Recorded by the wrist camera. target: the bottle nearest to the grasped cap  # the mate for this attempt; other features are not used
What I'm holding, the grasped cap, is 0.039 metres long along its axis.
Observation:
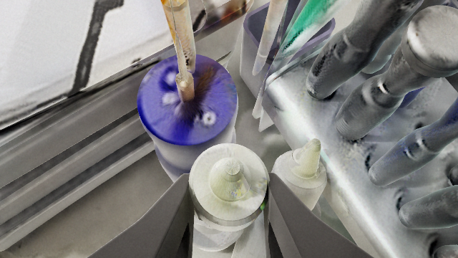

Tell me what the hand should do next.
Tilt the grasped cap's tail end 3° toward the bottom of the picture, pivoting on its bottom. Shift the grasped cap 7 mm to the left. Then guide it straight on.

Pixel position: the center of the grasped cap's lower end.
(227, 195)

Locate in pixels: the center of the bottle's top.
(209, 204)

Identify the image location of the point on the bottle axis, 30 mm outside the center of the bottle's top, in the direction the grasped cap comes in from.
(204, 194)

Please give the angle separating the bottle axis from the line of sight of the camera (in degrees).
6

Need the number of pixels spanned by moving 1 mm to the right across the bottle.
2.5

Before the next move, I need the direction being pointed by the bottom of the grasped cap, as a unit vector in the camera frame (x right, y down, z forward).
[-0.01, 0.34, 0.94]

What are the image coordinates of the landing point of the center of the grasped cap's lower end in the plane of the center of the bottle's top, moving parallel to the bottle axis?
(227, 205)

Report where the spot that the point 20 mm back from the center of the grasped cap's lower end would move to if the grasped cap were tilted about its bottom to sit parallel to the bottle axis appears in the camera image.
(227, 186)

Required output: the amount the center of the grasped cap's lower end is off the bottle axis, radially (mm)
7
